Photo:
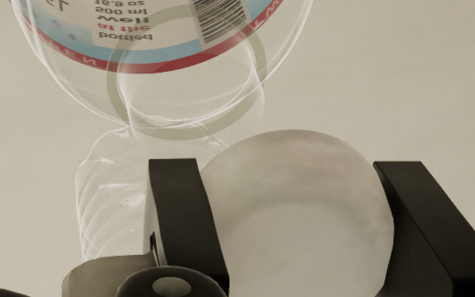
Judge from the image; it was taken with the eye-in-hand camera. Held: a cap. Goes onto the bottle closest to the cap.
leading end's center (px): [282, 209]
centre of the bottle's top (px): [197, 110]
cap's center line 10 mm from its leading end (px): [294, 255]
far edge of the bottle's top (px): [214, 161]
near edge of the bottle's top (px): [178, 57]
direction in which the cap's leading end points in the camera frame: [-0.01, -0.51, 0.86]
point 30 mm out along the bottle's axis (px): [233, 235]
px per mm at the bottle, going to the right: 6.1
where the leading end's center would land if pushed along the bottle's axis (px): [242, 96]
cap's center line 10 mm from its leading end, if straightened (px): [300, 258]
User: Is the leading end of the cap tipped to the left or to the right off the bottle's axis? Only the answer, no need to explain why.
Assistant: right
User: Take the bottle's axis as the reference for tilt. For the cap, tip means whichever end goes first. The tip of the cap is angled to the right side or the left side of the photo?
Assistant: It is angled to the right side.
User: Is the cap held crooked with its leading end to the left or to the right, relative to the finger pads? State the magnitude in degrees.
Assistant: 0°
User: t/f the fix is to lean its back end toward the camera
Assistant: false
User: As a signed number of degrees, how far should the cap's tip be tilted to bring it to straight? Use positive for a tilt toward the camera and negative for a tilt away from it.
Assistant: +5°
